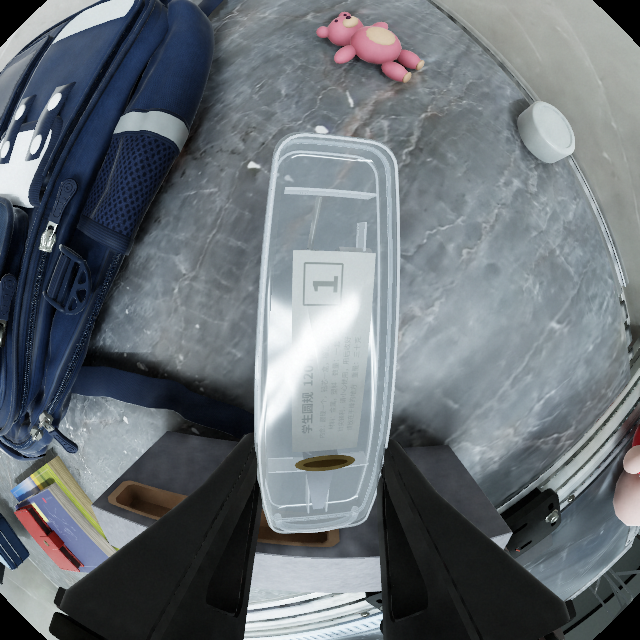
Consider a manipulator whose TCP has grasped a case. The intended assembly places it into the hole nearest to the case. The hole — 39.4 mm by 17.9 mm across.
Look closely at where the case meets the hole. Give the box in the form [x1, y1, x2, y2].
[80, 250, 470, 640]
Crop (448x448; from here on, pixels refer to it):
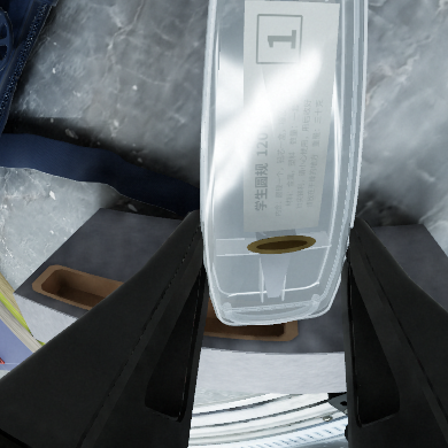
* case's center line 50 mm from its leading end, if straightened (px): [276, 214]
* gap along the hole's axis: 0.5 mm
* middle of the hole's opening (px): [234, 318]
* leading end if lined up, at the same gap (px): [234, 317]
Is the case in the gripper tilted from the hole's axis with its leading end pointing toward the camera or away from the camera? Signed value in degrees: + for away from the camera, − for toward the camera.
9
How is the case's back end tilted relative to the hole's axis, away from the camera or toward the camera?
toward
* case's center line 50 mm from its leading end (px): [276, 229]
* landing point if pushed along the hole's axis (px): [271, 321]
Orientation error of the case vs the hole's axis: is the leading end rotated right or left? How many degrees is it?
0 degrees
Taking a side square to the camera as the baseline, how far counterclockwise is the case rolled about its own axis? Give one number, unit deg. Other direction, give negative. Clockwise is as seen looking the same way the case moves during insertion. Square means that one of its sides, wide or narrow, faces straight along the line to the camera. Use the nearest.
11
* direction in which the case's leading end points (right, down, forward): [-0.04, 0.96, 0.27]
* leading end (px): [271, 321]
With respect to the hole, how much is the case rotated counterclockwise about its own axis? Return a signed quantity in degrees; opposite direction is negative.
11
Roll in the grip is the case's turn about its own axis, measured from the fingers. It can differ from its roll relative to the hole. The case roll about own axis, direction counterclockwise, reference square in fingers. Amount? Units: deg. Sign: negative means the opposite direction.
11
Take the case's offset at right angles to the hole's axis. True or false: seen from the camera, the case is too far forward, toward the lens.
True
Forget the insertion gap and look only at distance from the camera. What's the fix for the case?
Move it away from the camera.
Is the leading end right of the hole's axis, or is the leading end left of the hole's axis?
right
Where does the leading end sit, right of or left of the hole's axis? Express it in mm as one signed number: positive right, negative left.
14.2
